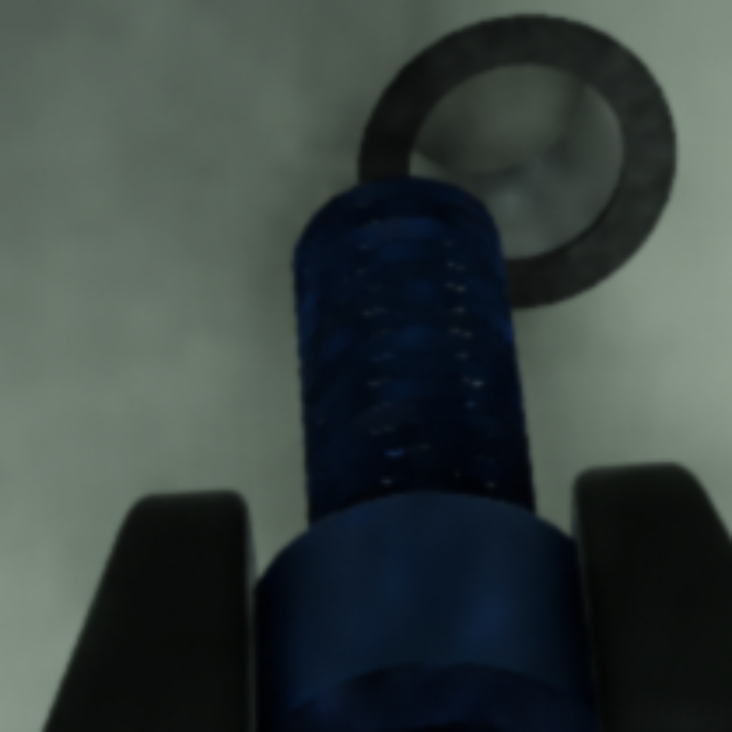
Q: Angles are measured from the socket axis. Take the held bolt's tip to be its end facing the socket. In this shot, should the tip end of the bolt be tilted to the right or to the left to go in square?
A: It should be tilted to the left.

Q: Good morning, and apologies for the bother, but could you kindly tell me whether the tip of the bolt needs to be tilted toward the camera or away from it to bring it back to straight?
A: Away

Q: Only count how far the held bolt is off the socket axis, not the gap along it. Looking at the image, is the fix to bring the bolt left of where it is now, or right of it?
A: The fix is to bring it right.
